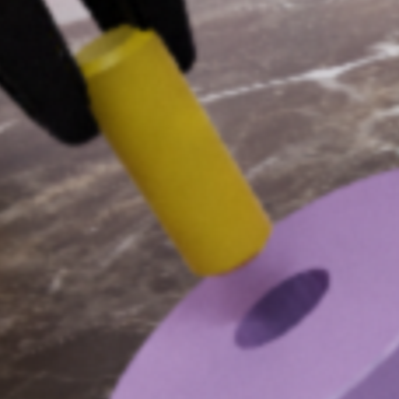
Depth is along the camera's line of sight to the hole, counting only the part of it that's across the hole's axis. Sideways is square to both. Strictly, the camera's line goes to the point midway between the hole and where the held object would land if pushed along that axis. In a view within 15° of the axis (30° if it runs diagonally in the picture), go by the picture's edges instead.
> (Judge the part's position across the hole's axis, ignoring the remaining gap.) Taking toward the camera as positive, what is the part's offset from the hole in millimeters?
-4 mm
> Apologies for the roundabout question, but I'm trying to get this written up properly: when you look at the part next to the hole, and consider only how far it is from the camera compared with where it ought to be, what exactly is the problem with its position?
It's too far from the camera
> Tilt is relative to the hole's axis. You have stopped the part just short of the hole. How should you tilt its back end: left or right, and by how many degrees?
Left, 6°
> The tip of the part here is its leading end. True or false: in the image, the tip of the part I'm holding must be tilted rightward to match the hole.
True
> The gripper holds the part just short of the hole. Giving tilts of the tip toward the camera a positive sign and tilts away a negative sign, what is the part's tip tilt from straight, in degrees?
-5°
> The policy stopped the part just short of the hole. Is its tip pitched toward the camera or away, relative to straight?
Its tip is pitched away from the camera.
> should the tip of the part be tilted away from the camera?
no
